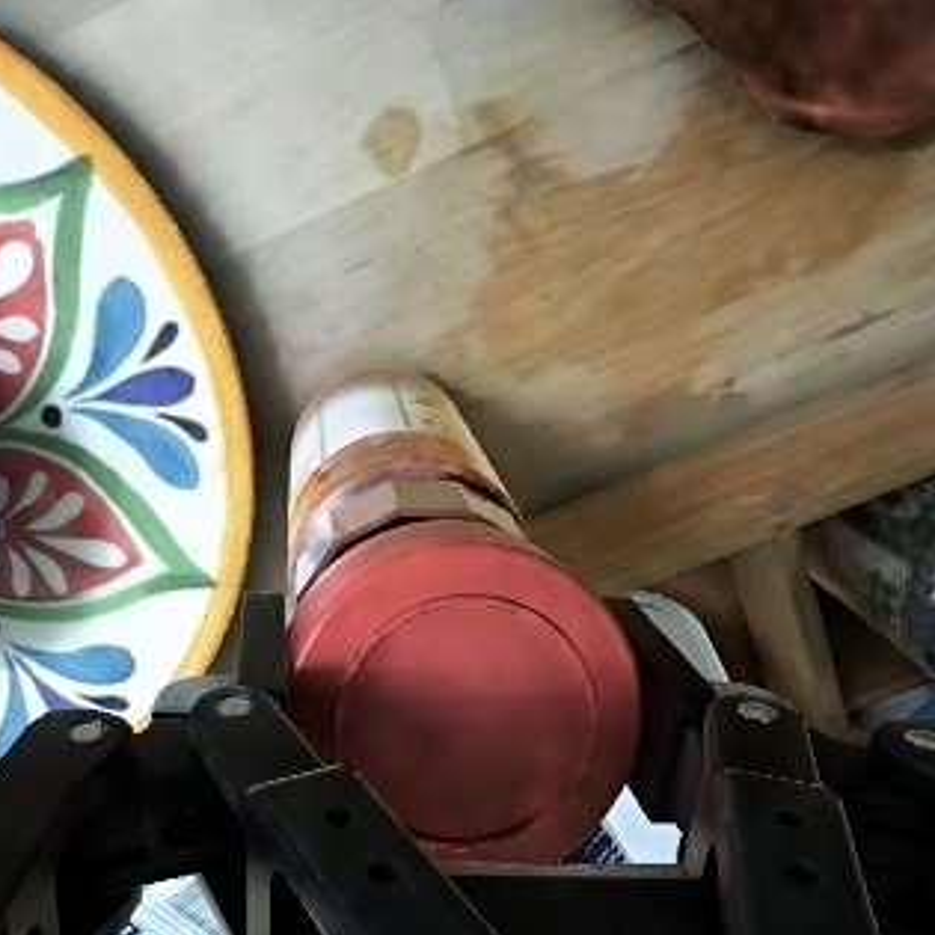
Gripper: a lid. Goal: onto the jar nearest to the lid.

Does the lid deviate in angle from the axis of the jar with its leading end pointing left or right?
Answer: left
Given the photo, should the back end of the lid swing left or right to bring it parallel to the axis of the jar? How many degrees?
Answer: left, 5°
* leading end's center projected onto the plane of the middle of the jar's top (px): [425, 633]
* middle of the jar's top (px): [424, 629]
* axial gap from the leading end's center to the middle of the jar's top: 18.8 mm
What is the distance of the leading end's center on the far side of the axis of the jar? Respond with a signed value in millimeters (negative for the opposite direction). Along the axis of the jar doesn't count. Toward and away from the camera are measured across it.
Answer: 0.8
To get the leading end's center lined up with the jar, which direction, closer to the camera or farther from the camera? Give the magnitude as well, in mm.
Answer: closer, 0.8 mm
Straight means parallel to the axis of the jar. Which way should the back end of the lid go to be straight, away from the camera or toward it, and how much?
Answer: Away from the camera, 13 degrees.
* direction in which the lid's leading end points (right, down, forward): [-0.01, -0.17, 0.99]
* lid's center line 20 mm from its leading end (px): [466, 723]
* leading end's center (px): [441, 684]
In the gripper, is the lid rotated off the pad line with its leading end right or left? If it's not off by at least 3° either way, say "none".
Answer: none
